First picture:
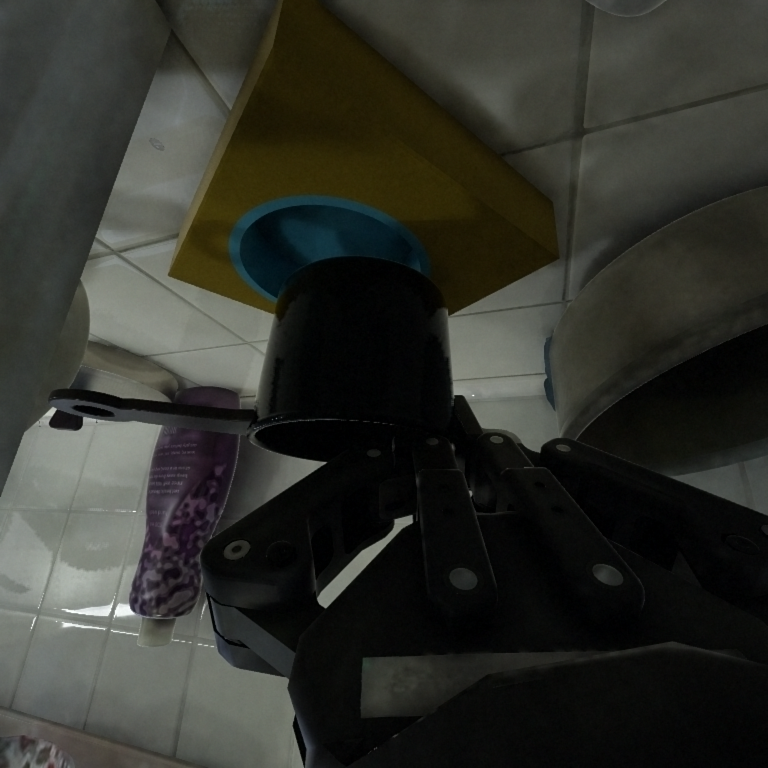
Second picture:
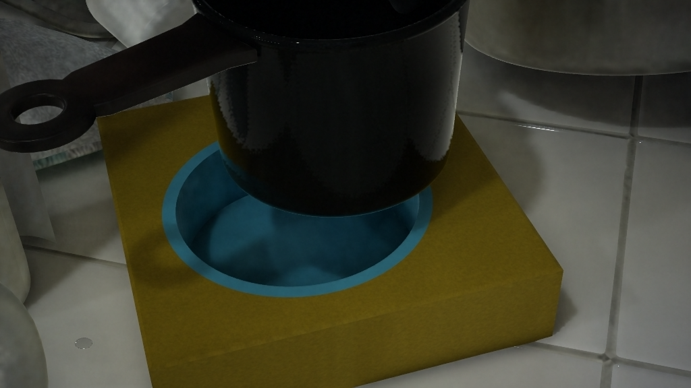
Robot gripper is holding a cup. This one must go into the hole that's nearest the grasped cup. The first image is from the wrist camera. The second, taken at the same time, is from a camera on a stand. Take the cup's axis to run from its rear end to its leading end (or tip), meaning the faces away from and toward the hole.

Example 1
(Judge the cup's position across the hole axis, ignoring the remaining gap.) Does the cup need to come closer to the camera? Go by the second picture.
Yes.
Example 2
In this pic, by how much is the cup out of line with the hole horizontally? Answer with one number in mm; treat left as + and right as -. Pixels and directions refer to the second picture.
-12.6 mm
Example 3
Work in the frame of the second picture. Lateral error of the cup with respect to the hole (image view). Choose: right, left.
Right
